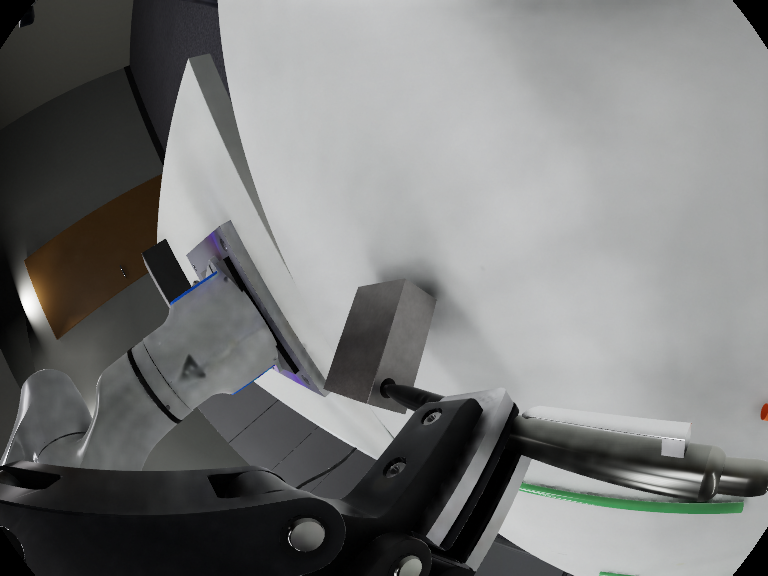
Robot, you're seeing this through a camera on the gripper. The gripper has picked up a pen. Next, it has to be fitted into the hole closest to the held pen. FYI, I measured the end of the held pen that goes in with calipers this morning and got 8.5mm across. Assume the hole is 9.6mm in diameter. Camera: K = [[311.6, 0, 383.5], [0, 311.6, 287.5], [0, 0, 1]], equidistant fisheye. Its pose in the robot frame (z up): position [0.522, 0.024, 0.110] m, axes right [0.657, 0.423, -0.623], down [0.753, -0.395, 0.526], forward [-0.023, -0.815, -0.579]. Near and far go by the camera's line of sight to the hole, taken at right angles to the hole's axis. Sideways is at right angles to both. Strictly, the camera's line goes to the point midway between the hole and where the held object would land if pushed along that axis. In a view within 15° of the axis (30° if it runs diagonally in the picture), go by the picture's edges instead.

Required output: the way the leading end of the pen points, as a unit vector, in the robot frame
[-0.16, -0.96, -0.22]
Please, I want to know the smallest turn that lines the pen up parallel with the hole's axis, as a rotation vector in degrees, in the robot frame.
[-12, 5, -12]
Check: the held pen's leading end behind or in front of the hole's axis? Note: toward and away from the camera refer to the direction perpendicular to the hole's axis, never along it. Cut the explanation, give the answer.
In front
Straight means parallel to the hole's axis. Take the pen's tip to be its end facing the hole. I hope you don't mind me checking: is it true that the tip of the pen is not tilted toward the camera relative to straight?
Yes
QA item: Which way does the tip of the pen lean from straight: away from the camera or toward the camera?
The tip leans 17° away from the camera.
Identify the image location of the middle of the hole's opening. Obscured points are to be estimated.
(388,388)
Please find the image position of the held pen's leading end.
(386,388)
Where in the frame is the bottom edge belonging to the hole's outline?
(385,398)
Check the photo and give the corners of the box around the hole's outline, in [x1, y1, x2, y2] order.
[379, 378, 395, 398]
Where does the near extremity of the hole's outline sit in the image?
(380,386)
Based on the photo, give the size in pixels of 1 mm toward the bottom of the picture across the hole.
2.2
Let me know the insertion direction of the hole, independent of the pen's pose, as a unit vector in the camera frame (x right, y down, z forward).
[-0.63, 0.10, 0.77]
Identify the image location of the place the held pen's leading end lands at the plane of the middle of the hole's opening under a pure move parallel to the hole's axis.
(384,388)
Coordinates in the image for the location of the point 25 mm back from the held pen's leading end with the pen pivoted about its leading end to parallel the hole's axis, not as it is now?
(427,397)
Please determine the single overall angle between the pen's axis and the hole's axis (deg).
17
